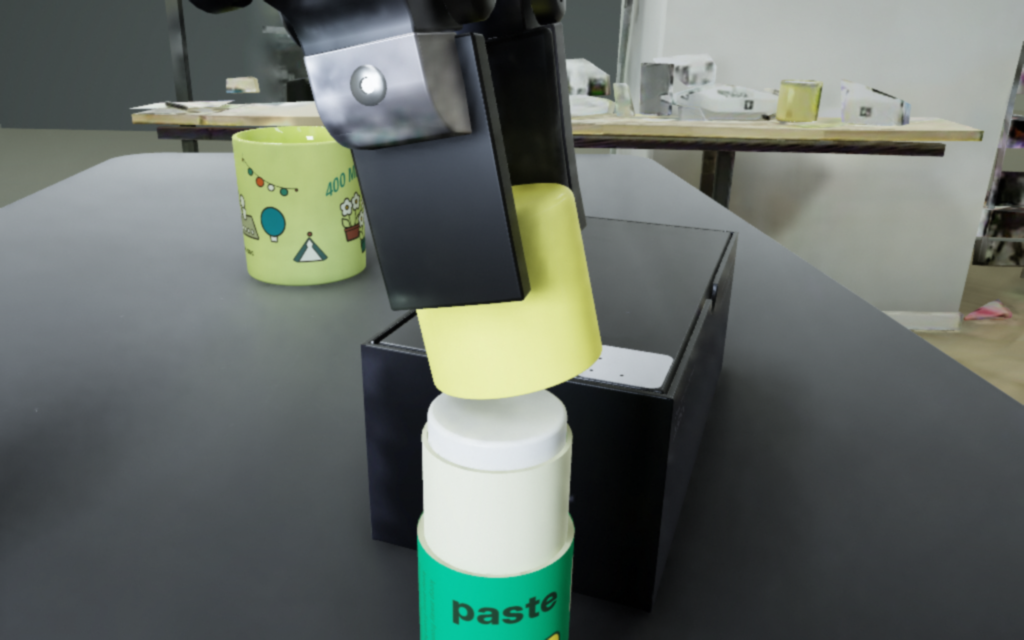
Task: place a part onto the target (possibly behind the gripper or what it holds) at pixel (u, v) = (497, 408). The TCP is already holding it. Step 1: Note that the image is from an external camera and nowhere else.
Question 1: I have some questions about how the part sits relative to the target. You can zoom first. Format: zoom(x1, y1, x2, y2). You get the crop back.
zoom(390, 270, 670, 550)
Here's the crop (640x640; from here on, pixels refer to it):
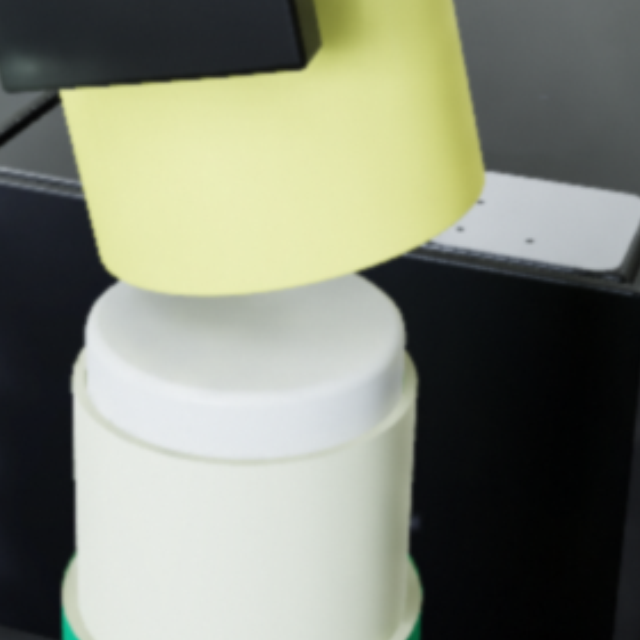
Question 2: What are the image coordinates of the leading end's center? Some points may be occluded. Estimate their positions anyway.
[291, 210]
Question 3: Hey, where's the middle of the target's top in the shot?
[245, 316]
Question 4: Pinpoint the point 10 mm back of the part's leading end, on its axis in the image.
[265, 91]
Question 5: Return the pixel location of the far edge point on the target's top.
[248, 246]
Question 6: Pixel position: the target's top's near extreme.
[242, 398]
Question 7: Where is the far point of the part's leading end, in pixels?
[292, 146]
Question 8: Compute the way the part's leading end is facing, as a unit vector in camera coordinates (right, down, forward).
[0.20, 0.93, 0.30]
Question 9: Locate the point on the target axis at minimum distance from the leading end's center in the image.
[247, 234]
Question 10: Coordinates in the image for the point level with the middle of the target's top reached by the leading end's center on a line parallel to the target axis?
[289, 289]
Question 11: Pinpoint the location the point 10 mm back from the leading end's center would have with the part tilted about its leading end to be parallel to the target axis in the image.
[294, 91]
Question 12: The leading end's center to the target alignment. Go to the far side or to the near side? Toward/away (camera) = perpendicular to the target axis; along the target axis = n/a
Near side
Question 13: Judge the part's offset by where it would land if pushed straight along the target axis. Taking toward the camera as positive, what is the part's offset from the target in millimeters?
-4.6 mm
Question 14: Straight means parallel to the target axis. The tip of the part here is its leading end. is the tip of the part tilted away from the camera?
no
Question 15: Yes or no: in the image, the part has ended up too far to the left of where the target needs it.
No
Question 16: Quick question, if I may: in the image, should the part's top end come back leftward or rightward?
It should come back 13° rightward.
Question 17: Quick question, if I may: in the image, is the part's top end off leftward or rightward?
It is off 13° leftward.
